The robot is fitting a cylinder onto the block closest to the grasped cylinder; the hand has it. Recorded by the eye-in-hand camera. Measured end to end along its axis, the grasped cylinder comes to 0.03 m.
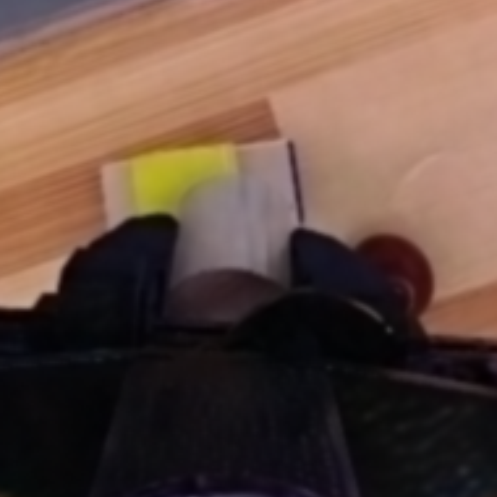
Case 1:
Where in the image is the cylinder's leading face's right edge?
(293, 217)

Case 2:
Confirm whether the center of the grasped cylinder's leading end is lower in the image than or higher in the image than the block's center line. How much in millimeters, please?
lower, 0.6 mm

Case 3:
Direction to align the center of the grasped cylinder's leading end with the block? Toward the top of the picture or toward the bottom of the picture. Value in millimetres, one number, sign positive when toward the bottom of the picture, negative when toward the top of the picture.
-0.6

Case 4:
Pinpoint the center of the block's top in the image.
(183, 204)

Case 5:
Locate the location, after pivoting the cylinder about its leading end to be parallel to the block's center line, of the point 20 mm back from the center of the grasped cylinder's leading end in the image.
(225, 231)

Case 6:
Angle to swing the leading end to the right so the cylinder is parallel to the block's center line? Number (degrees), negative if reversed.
2.2

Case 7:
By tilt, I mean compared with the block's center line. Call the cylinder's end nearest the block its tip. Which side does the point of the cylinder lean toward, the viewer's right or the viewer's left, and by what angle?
The viewer's left, 2.2°

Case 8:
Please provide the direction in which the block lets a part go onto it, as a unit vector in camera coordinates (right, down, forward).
[0.07, 0.09, 0.99]

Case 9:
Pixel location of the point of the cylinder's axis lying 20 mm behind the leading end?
(230, 281)

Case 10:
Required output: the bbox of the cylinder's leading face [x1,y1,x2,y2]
[174, 172, 293, 261]

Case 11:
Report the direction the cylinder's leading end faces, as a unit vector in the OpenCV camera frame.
[0.01, -0.50, 0.87]

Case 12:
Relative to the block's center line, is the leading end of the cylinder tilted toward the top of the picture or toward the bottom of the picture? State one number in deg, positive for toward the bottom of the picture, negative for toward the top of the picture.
-35.0

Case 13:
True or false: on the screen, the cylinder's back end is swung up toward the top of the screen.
False

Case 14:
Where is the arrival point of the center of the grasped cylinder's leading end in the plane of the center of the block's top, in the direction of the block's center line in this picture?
(241, 207)

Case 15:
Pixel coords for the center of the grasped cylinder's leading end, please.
(233, 218)

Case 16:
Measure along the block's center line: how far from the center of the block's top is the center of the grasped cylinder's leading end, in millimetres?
Hard to tell from nearly end-on: roughly 19 to 41 mm. A look from the side would help.
